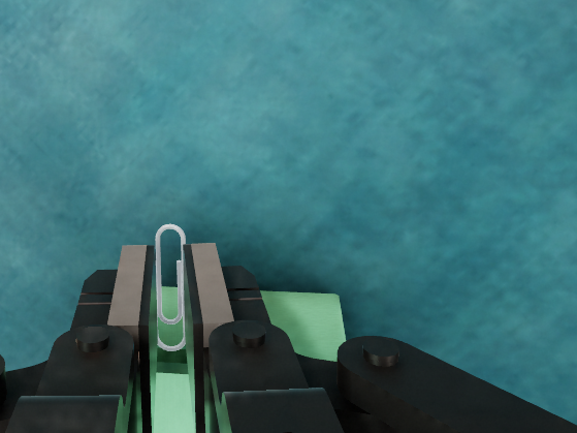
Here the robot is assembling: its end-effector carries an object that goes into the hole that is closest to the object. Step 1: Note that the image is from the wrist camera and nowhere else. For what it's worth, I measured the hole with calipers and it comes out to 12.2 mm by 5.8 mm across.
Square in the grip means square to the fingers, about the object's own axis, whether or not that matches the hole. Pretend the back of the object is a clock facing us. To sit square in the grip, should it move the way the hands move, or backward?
It should move backward, 8°.
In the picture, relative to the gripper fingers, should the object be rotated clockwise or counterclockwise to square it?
It should be rotated counterclockwise.
